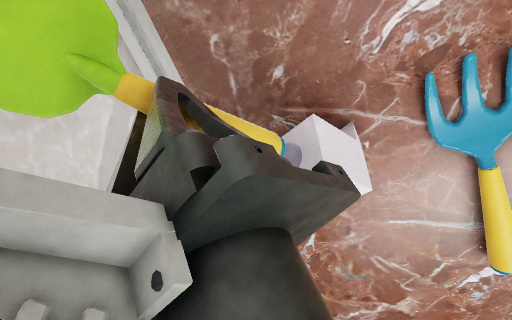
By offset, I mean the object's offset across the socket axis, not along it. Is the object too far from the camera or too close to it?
Too far from the camera, by 3.7 mm.
